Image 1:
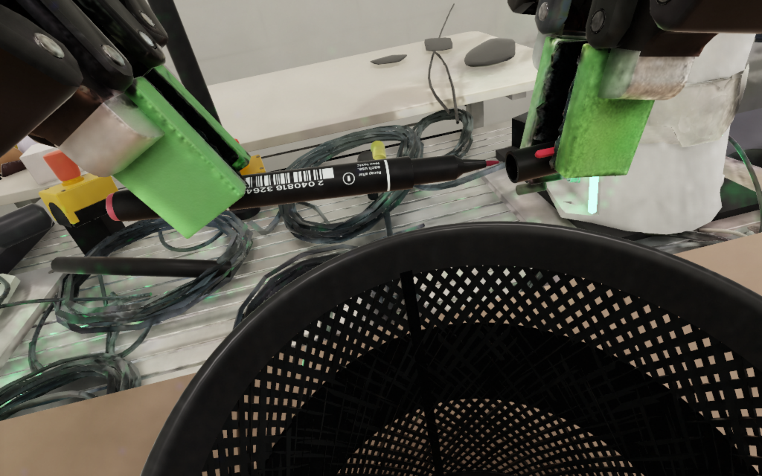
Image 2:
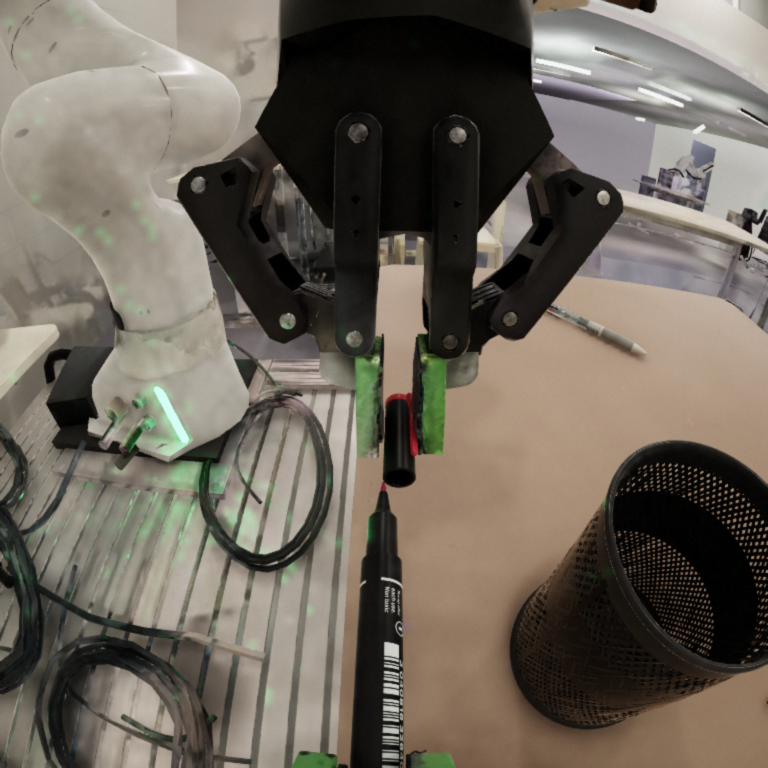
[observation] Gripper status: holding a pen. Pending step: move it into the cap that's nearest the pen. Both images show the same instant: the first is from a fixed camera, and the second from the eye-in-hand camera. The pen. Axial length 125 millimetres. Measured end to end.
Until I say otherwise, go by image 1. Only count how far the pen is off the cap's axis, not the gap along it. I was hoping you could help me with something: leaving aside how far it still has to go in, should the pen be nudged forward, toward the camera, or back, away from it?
forward

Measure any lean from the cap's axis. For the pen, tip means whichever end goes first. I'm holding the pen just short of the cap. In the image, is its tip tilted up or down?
Down

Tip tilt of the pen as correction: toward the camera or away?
As correction, the tip should be tilted 4° toward the camera.

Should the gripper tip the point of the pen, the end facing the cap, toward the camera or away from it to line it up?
Toward the camera

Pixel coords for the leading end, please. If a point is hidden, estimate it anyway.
(499,162)

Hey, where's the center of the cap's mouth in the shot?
(511,167)

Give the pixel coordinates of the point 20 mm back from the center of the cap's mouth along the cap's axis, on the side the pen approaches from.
(453,181)

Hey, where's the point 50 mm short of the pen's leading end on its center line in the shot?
(353,179)

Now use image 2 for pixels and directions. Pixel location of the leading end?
(383,482)

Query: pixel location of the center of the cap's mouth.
(399,478)

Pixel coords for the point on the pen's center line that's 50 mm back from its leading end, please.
(380,626)

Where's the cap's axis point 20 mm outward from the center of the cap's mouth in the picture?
(399,530)

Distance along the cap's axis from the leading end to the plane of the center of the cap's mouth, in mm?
2.2 mm

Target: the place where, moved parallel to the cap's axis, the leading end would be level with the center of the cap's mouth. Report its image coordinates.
(383,477)

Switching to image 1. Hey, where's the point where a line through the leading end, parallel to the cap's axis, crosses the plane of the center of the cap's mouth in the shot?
(505,160)
